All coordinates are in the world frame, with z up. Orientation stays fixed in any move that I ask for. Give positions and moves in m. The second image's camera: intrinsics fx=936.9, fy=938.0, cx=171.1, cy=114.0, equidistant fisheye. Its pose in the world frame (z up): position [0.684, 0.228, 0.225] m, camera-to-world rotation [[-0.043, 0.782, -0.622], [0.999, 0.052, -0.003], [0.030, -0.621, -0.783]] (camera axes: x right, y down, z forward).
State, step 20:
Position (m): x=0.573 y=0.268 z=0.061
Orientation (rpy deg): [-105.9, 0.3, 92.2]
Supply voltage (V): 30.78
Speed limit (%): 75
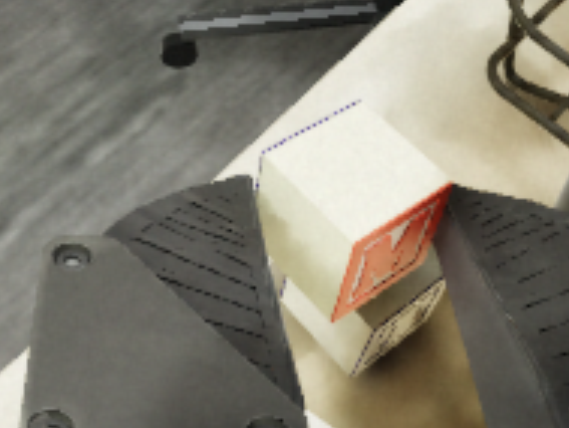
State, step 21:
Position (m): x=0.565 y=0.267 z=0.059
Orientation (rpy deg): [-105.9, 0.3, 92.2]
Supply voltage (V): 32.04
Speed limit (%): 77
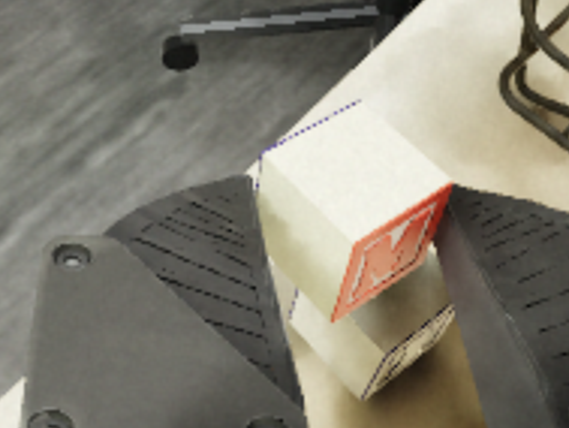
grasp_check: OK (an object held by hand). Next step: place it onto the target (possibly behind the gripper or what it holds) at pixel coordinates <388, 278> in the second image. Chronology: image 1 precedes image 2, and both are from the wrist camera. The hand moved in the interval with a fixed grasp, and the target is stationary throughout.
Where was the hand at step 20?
x=0.573 y=0.268 z=0.061
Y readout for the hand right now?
0.267 m
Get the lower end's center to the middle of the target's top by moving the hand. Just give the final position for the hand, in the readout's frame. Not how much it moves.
x=0.567 y=0.281 z=0.050
